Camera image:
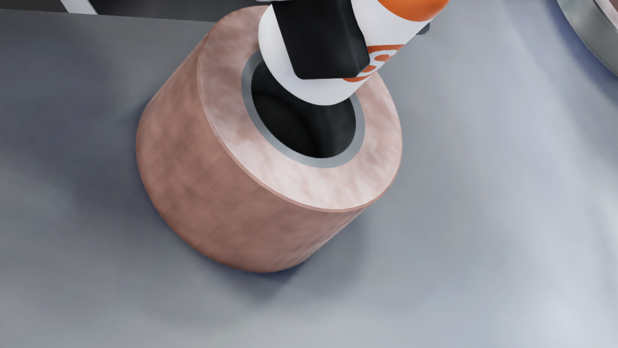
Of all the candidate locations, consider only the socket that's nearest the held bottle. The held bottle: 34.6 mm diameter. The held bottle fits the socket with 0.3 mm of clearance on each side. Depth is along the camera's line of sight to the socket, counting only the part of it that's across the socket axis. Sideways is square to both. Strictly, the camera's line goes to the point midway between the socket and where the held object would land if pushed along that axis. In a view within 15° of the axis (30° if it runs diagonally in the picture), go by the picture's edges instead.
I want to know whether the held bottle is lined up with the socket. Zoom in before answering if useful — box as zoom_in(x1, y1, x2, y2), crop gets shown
zoom_in(160, 0, 420, 260)
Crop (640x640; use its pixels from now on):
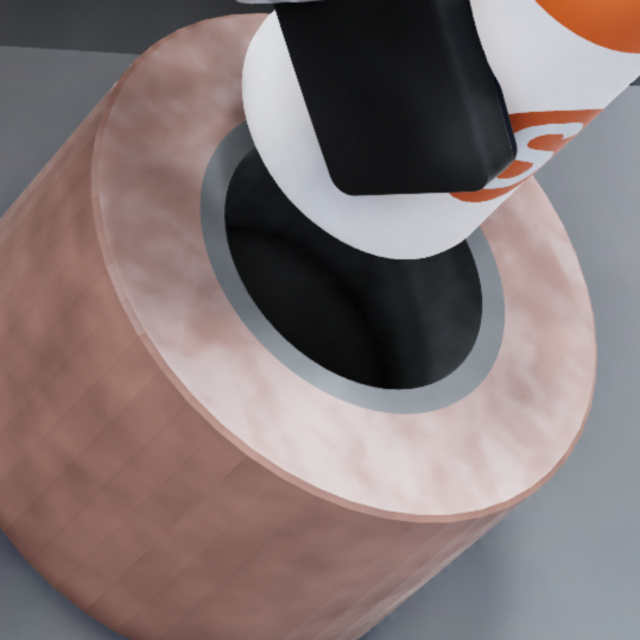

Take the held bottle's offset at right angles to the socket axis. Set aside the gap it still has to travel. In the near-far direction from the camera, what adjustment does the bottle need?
Move it nearer the camera.

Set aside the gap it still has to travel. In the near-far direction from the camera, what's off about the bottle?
It's too far from the camera.

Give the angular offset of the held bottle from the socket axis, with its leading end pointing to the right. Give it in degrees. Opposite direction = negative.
-4

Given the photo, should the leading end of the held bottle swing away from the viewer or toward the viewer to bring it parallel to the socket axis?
toward
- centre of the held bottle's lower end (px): (360, 133)
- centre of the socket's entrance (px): (355, 257)
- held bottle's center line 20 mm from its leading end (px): (457, 50)
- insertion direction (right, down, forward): [-0.51, 0.47, 0.72]
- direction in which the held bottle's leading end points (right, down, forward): [-0.55, 0.40, 0.73]
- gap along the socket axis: 8.0 mm
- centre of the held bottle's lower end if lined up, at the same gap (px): (391, 222)
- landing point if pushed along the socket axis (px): (325, 169)
